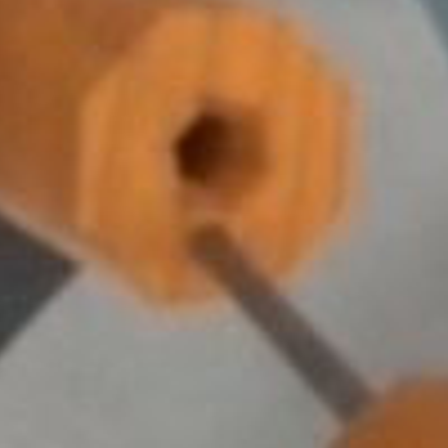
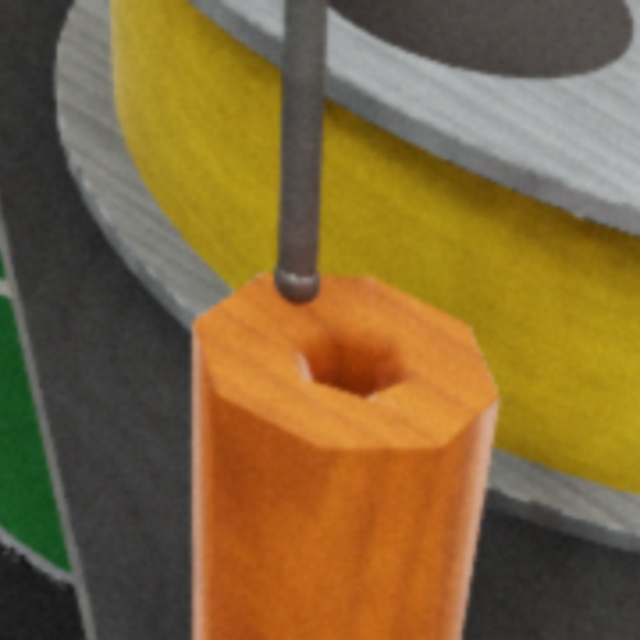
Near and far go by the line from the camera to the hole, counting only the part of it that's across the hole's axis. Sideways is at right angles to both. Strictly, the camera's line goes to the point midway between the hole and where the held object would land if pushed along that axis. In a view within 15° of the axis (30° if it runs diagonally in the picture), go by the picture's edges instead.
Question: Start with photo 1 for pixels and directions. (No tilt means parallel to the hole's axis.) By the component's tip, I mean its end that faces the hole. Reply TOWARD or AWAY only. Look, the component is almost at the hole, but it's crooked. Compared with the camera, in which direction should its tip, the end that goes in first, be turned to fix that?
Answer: TOWARD
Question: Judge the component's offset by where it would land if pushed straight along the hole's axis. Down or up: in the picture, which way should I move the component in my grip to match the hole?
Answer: up
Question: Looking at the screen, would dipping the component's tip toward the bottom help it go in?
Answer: Yes
